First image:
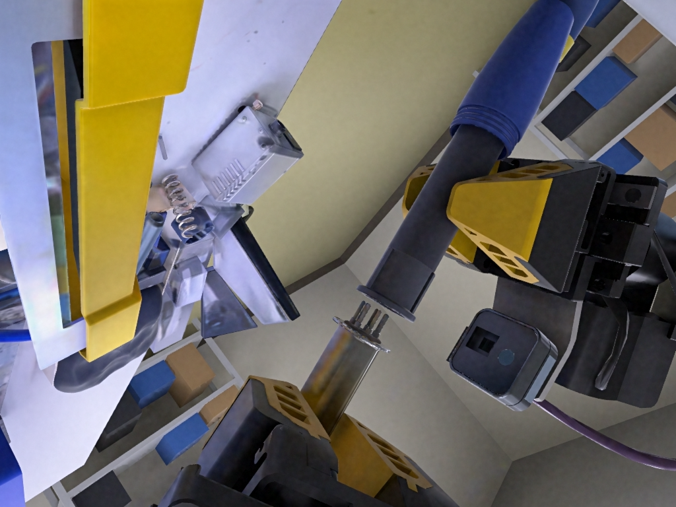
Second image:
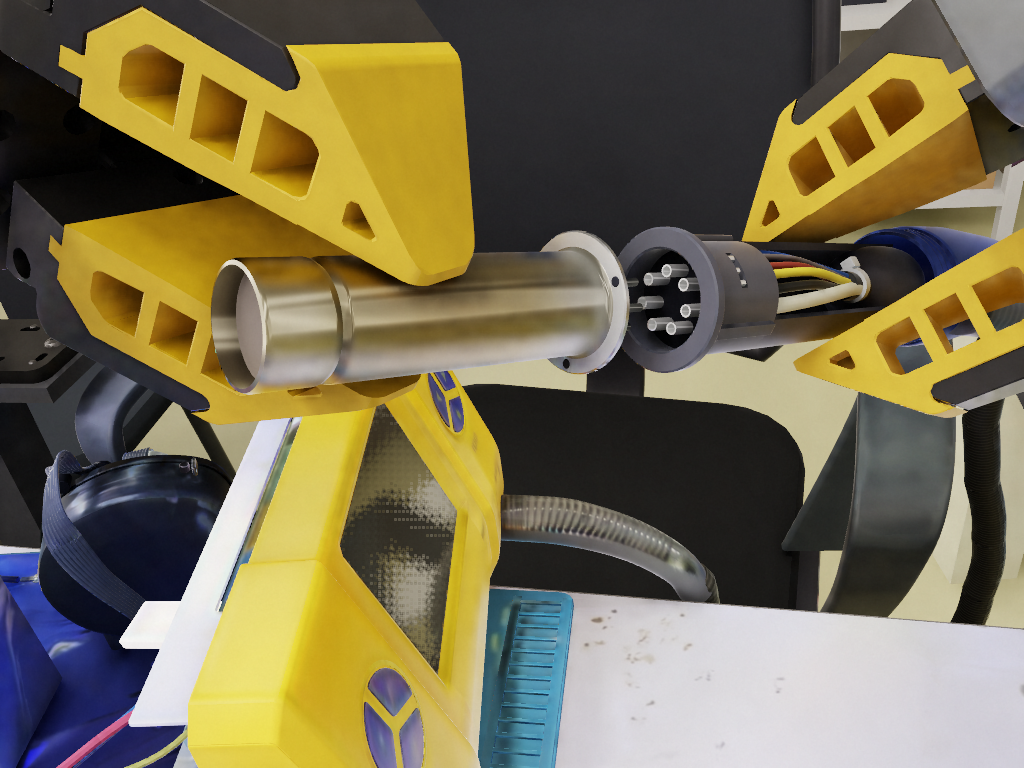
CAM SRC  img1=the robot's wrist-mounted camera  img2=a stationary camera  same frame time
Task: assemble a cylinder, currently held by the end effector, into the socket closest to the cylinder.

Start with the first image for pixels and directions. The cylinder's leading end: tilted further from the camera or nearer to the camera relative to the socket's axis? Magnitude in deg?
1° nearer
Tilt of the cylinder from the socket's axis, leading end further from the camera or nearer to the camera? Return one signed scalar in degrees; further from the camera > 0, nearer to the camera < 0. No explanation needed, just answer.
-1
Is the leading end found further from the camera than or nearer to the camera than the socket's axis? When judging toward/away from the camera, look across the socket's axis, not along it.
Nearer
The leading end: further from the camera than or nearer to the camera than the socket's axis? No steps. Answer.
Nearer
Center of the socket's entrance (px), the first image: (384, 305)
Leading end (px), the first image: (376, 308)
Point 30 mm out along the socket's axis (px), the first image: (350, 363)
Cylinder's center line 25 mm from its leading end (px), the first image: (347, 357)
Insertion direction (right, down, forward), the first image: [0.51, -0.85, 0.08]
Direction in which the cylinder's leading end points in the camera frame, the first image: [0.51, -0.86, 0.07]
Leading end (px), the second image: (620, 299)
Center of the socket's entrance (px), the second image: (658, 300)
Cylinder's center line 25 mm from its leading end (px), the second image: (531, 306)
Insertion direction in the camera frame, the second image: [0.78, -0.10, 0.62]
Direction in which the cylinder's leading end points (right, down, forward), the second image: [0.77, -0.11, 0.63]
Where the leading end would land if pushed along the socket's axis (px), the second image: (629, 299)
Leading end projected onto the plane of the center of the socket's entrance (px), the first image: (379, 302)
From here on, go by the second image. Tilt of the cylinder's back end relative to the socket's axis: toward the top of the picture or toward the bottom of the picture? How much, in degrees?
0°
